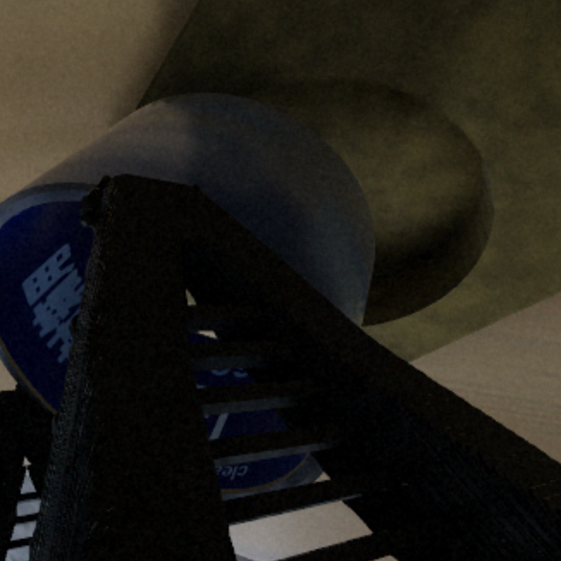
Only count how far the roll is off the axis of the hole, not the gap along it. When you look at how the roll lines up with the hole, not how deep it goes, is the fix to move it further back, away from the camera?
No

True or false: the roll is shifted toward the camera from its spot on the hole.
False

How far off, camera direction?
3 mm too far from the camera.

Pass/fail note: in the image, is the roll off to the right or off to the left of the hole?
Off to the left

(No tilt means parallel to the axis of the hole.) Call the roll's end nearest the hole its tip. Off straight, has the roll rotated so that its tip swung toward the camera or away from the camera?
Away from the camera

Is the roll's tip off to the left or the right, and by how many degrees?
The right, 5°

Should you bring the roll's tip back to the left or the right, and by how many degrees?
The left, 5°
